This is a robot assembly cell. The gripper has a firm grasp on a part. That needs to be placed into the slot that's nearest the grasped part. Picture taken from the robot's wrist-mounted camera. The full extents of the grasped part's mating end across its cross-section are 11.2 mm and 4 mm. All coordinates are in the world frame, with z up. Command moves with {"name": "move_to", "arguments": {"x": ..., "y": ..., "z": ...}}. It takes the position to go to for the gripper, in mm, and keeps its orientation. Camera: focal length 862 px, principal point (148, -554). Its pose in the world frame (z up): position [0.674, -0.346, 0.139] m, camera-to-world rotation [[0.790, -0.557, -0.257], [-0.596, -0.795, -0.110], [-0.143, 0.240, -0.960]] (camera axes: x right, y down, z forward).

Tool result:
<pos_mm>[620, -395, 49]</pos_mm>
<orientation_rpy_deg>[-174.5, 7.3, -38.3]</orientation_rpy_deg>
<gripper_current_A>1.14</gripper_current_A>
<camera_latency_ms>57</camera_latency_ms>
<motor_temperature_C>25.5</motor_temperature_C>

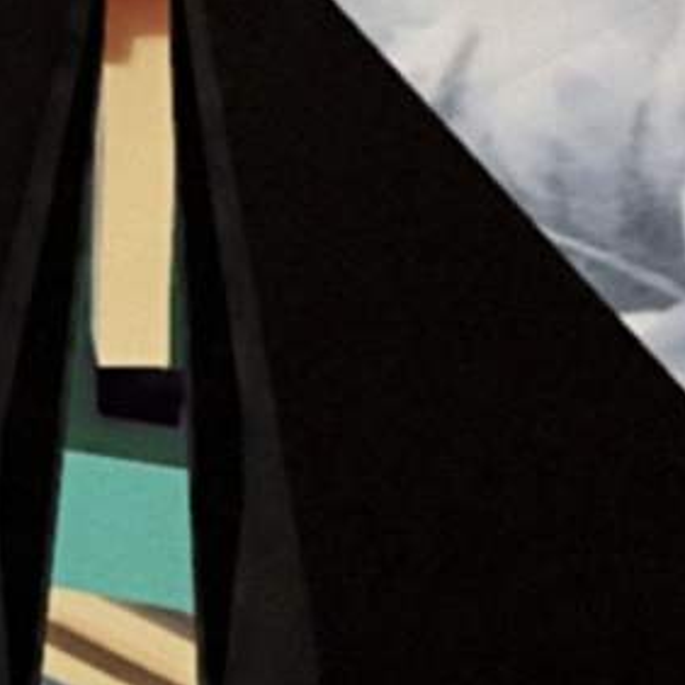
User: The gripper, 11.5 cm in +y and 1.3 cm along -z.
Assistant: {"name": "move_to", "arguments": {"x": 620, "y": -280, "z": 36}}
